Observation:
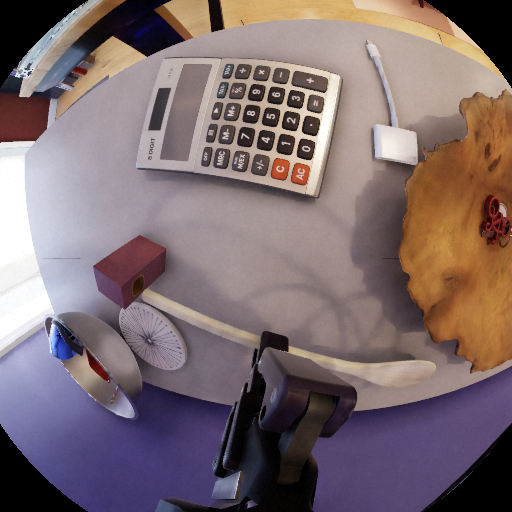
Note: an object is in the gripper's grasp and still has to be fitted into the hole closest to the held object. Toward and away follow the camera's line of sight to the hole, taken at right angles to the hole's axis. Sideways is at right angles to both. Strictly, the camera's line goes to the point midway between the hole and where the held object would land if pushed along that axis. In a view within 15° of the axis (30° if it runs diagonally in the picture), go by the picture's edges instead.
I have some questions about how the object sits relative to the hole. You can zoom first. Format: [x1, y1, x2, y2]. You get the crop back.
[120, 240, 220, 340]
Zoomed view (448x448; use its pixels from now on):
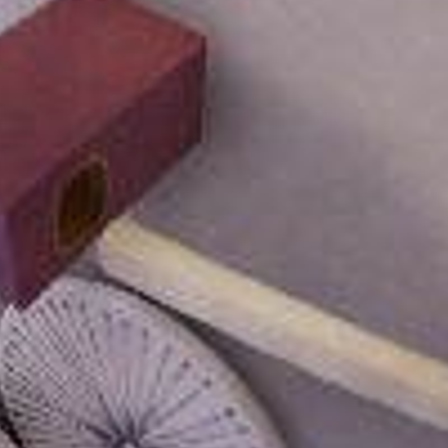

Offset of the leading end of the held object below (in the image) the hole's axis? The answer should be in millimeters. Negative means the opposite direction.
3

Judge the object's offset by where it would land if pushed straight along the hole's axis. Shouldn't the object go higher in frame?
Yes

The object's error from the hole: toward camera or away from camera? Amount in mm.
Away from camera, 5 mm.

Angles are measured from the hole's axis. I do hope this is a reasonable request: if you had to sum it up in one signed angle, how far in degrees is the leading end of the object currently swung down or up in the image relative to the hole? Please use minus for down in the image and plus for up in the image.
-5°

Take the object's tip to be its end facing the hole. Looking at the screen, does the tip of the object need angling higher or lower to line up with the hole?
Higher

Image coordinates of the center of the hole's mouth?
(81, 205)

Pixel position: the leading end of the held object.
(109, 243)

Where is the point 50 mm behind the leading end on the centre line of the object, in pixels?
(348, 348)

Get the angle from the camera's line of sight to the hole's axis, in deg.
62°

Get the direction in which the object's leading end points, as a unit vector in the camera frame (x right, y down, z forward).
[-0.94, -0.33, 0.01]

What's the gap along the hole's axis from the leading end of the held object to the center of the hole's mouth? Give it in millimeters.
7 mm

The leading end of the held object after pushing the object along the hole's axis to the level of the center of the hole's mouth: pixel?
(82, 227)

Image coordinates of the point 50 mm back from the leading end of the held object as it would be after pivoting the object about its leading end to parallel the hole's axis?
(337, 370)

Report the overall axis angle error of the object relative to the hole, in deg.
5°
